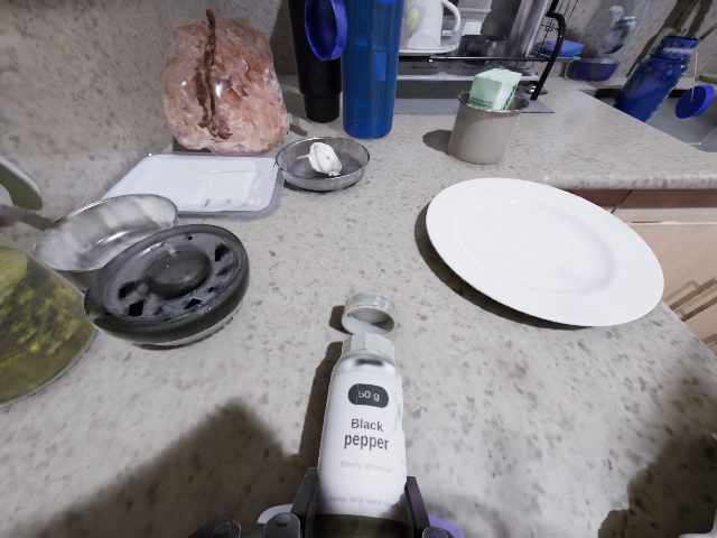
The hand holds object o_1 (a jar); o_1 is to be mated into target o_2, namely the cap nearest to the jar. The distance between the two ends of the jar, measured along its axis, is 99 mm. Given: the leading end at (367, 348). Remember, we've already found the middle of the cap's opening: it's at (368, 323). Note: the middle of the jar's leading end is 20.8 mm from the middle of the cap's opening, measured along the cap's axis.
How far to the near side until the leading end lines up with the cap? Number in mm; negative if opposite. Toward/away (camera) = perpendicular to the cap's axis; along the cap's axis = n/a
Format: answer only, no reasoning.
0.2
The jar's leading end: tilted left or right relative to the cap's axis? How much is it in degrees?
left, 1 degree
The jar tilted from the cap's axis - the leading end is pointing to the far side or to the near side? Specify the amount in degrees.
far side, 4 degrees
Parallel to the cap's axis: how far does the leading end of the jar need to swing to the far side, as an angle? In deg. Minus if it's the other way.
-4
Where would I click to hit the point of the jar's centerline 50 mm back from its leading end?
(364, 426)
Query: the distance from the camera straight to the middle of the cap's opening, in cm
20.5 cm
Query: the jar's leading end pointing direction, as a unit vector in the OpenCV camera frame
[0.07, -0.65, 0.76]
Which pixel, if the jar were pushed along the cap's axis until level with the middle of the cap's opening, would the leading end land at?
(369, 323)
